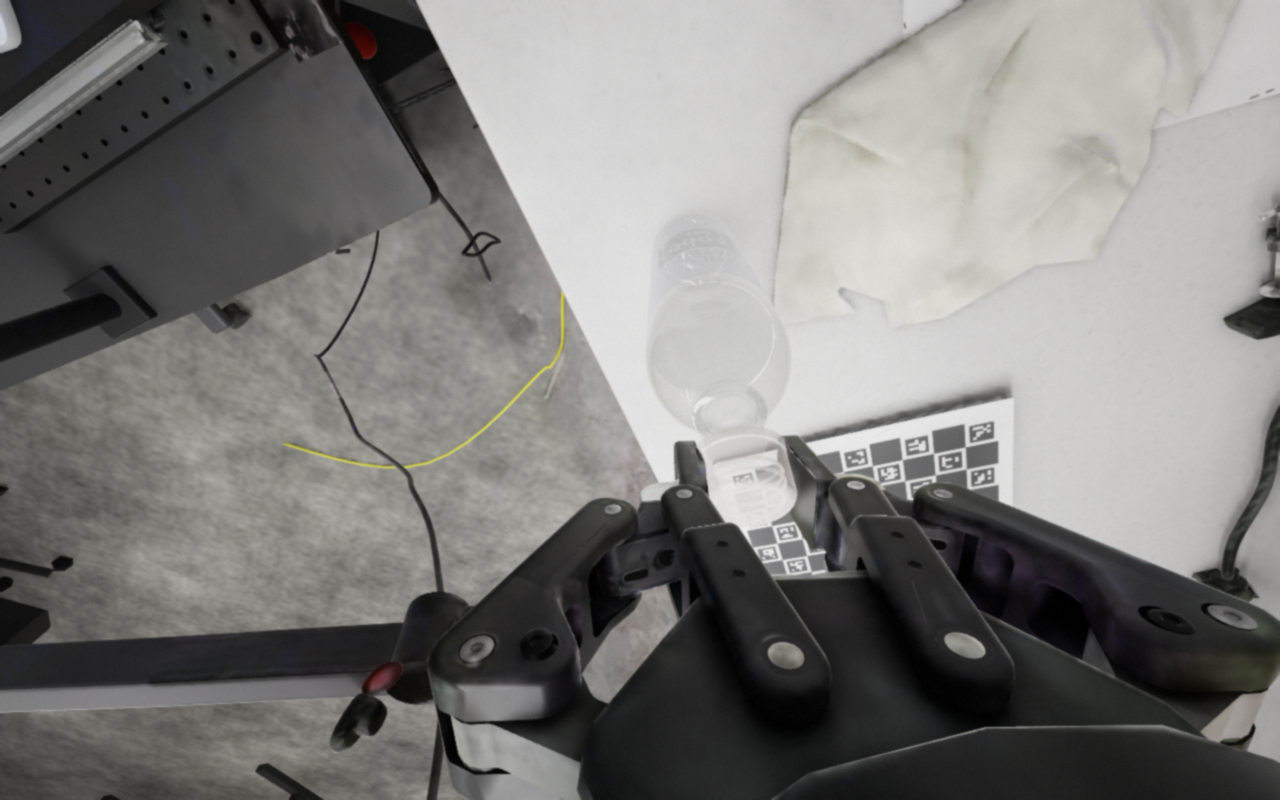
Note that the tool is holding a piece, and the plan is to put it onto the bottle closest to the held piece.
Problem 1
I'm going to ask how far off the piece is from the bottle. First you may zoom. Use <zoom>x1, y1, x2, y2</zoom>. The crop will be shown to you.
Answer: <zoom>650, 300, 890, 540</zoom>
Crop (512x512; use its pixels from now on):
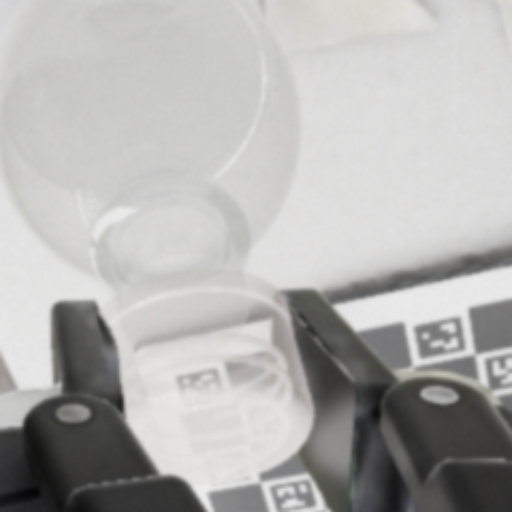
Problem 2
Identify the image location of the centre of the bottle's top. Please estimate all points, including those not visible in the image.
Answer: (170, 252)
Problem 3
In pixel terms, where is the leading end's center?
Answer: (188, 329)
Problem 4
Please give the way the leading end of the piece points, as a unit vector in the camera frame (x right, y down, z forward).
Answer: [-0.03, -0.75, 0.66]
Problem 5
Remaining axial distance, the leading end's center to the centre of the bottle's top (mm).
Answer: 38.9 mm
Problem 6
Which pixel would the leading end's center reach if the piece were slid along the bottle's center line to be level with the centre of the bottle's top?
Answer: (160, 205)
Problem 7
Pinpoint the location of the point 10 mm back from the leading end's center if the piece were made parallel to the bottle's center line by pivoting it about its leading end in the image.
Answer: (197, 369)
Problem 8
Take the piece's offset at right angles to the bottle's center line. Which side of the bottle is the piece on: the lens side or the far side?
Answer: the lens side
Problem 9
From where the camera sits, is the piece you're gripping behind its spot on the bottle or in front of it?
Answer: In front
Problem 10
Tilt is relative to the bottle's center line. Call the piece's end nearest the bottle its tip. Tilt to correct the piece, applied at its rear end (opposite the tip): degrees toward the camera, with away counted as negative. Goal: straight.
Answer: 19°
